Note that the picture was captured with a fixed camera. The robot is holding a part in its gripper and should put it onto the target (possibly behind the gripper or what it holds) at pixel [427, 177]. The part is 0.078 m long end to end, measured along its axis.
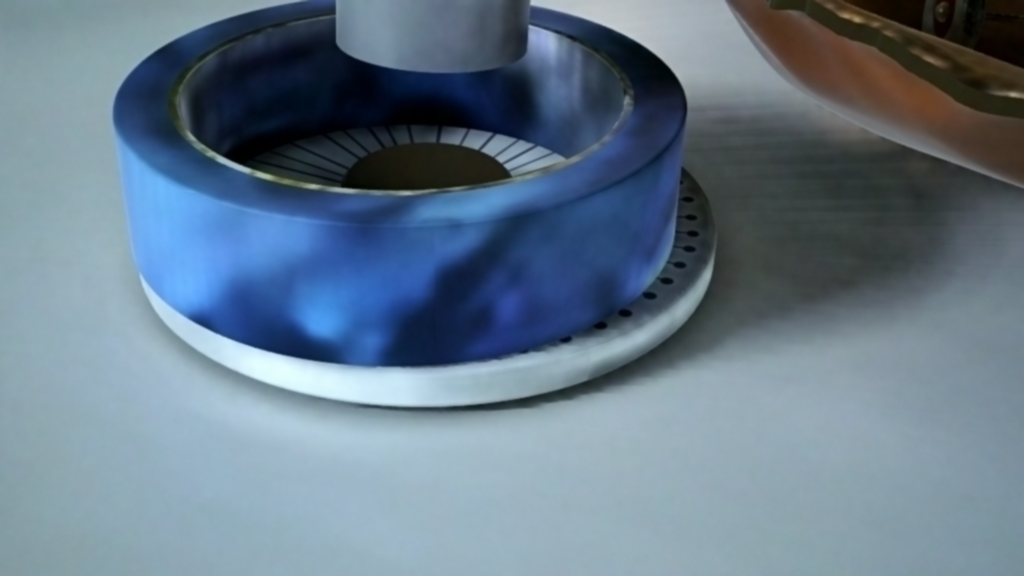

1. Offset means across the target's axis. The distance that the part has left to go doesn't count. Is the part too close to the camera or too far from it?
Too far

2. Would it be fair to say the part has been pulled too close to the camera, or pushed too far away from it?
pushed

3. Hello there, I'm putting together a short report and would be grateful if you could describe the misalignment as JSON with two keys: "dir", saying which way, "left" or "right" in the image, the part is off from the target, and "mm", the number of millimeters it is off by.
{"dir": "right", "mm": 1.0}

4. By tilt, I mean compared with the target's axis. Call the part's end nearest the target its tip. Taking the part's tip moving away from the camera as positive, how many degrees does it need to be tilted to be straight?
4.7°

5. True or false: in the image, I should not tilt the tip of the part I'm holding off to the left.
True
